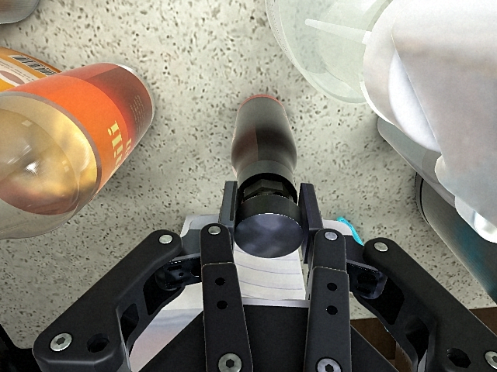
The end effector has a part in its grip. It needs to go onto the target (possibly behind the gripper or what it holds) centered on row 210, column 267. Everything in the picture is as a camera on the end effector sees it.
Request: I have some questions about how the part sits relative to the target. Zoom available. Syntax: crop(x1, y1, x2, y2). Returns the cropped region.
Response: crop(190, 150, 310, 270)
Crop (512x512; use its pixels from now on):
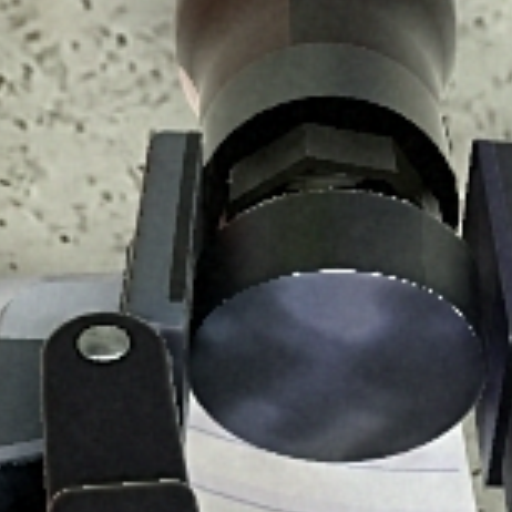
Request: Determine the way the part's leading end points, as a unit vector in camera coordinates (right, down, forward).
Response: [0.04, -0.67, 0.74]
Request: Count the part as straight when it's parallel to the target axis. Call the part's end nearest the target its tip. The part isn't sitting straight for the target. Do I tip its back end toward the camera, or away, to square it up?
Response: Toward
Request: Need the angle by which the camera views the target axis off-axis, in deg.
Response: 31°
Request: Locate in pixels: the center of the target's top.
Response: (329, 258)
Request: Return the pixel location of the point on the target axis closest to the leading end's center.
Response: (330, 289)
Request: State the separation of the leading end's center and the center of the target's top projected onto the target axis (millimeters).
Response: 7 mm
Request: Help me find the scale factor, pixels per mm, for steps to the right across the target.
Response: 8.6
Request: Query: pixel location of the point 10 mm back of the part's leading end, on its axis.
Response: (335, 358)
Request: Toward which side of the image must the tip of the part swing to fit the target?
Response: Left
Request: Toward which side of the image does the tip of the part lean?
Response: Right
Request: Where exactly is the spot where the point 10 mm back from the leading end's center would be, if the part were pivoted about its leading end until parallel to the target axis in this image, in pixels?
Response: (338, 339)
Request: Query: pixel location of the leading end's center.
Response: (335, 289)
